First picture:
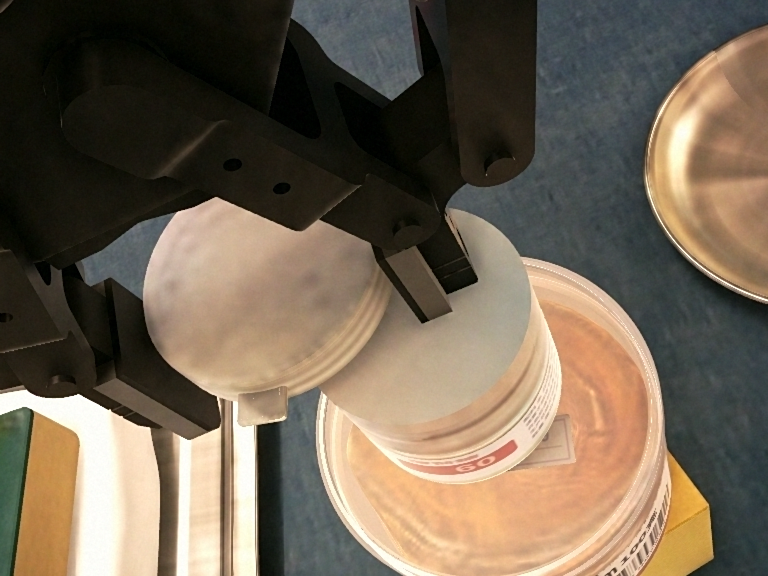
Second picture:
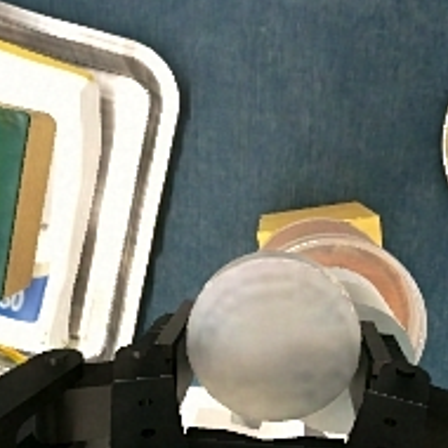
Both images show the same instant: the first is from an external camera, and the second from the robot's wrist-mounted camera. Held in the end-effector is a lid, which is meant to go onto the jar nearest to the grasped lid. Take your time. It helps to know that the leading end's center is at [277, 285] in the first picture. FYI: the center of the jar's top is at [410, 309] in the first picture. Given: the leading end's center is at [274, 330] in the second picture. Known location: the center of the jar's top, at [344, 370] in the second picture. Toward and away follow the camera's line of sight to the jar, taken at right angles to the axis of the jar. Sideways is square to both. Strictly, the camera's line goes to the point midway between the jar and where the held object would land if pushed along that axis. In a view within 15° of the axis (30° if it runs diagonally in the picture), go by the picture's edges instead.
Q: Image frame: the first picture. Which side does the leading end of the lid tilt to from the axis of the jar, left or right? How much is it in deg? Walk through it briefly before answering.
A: Leading end at [277, 285]
10 mm back along its center line: [255, 263]
If it were straight, that would be at [256, 262]
The difference has a component of 1.2 px left
At about 5.05 px/mm, that's 1.2 / 5.05 = 0.2 mm
Its back end leans asin(0.2 / 10) = 1° that way, so its leading end points right
Final answer: Right, 1°

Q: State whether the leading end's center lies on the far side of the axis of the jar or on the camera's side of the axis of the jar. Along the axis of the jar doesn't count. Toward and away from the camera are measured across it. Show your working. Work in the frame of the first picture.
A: The first picture: leading end at [277, 285], jar at [410, 309]
The second picture: leading end at [274, 330], jar at [344, 370]
Let g be the gap along the axis, d the offset away from the first picture's camera, and s the offset to the right in the first picture
s ≈ -18.5 mm
In the first picture it looks 19.3 mm out along the axis: 0.52 g + 0.85 d + 0.08 s = 19.3
In the second picture it looks -17.5 mm out along the axis: 0.5 g - 0.87 d + 0.05 s = -17.5
Solving: g = 4.5 mm, d = 21.7 mm
Final answer: Far side

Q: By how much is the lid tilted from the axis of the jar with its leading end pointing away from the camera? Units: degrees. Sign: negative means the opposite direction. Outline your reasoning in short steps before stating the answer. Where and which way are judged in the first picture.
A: Leading end at [277, 285]
10 mm back along its center line: [255, 263]
If it were straight, that would be at [256, 262]
The difference has a component of 0.7 px away from the camera
At about 3.93 px/mm, that's 0.7 / 3.93 = 0.2 mm
Its back end leans asin(0.2 / 10) = 1° that way, so its leading end points towards the camera
Final answer: -1
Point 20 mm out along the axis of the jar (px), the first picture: [379, 261]
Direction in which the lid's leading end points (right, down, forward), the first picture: [0.33, 0.45, 0.83]
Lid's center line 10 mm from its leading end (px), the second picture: [273, 343]
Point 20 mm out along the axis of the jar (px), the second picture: [355, 405]
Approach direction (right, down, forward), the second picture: [0.00, -0.21, 0.98]
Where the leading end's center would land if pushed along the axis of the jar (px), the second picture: [274, 324]
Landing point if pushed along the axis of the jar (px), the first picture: [285, 295]

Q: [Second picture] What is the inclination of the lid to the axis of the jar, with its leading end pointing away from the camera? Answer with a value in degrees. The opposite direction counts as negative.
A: 1

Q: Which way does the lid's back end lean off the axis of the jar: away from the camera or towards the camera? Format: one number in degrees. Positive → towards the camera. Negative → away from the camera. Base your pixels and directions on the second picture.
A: 1

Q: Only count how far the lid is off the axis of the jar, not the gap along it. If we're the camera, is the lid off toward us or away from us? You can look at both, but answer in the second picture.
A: toward us

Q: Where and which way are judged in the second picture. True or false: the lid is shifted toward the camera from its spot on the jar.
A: True
